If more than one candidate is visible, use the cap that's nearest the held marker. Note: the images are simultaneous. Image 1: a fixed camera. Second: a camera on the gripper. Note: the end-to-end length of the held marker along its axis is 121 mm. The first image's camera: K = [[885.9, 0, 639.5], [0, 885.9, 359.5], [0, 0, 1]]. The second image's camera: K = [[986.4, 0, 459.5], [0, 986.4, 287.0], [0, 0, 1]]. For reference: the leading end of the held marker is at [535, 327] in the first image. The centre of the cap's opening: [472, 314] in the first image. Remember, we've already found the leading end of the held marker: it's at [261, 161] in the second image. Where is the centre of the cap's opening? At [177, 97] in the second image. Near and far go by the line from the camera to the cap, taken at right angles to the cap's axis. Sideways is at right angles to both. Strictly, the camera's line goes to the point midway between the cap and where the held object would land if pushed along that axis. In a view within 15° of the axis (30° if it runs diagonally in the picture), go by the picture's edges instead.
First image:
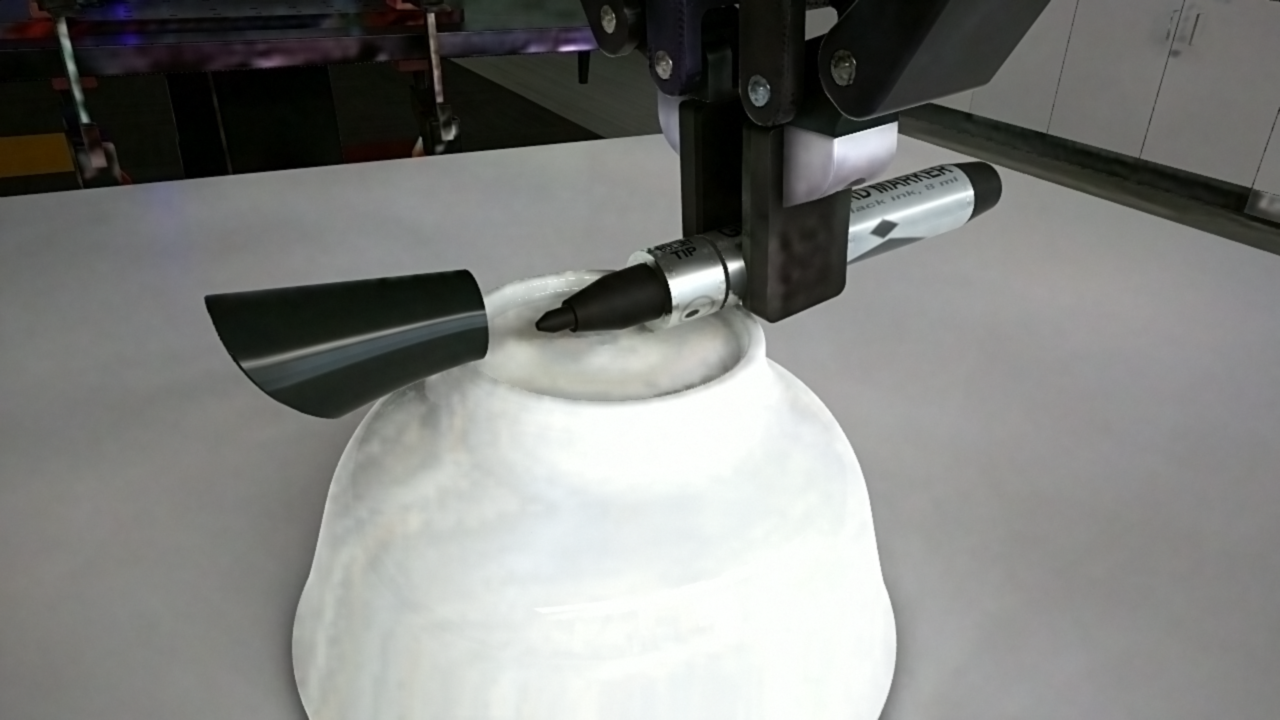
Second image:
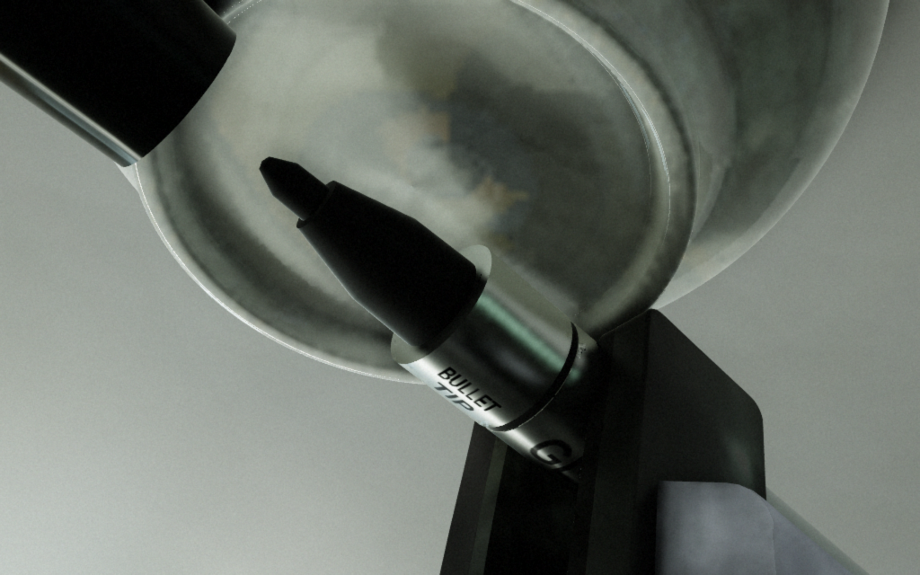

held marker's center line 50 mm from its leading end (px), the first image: [755, 257]
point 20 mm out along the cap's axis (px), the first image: [579, 295]
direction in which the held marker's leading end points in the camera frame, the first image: [-0.83, 0.30, -0.48]
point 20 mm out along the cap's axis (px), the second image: [341, 233]
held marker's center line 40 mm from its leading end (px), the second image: [544, 386]
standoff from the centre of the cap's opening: 10.6 mm
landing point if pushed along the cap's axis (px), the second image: [174, 88]
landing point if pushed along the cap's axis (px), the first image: [477, 338]
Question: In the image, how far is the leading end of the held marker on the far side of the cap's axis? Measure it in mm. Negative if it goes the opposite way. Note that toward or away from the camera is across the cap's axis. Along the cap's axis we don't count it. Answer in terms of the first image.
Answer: -0.5
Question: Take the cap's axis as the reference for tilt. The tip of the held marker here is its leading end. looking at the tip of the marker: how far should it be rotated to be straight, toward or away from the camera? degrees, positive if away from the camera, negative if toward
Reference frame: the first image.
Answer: +3°
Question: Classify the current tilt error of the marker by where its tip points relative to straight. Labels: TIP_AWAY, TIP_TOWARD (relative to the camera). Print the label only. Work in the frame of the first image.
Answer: TIP_TOWARD
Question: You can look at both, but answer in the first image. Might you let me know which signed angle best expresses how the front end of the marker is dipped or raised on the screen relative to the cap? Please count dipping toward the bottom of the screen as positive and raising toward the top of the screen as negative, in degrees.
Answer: +6°
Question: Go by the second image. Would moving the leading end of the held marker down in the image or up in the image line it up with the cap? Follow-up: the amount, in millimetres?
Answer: down, 0.5 mm
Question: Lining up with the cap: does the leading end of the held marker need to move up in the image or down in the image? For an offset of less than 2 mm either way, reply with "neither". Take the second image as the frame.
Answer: neither
